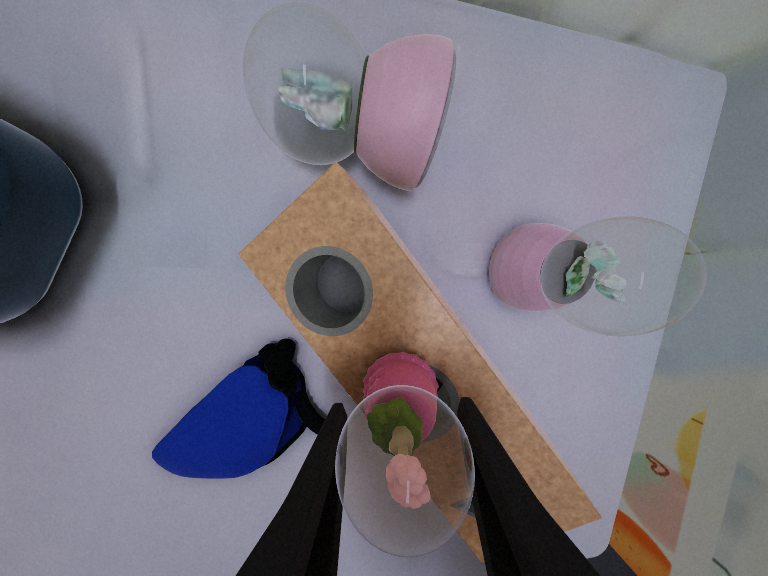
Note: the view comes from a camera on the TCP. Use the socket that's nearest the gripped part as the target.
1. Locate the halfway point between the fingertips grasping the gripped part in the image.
(400, 407)
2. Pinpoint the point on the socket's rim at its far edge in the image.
(410, 434)
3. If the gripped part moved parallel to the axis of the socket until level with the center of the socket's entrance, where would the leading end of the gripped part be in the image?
(401, 380)
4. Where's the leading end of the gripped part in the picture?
(400, 385)
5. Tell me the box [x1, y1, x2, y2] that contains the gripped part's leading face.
[364, 350, 436, 417]
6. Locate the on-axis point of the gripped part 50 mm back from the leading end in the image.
(404, 476)
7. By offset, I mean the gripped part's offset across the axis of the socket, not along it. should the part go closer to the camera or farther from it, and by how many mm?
farther from the camera, 11.8 mm
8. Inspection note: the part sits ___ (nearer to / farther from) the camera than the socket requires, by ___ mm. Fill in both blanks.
Nearer to, 11.8 mm
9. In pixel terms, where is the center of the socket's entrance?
(413, 403)
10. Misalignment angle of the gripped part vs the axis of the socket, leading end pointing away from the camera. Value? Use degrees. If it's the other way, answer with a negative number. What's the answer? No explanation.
+1
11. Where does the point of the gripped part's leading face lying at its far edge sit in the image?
(397, 417)
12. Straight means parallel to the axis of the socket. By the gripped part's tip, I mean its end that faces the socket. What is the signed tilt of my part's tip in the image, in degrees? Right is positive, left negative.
-6°
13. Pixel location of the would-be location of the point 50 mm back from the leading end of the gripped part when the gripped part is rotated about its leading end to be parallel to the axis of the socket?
(386, 476)
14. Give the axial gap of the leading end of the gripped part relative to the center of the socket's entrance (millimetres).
4.1 mm
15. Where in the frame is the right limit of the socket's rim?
(450, 408)
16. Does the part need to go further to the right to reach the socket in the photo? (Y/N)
Y
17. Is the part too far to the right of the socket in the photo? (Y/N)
N
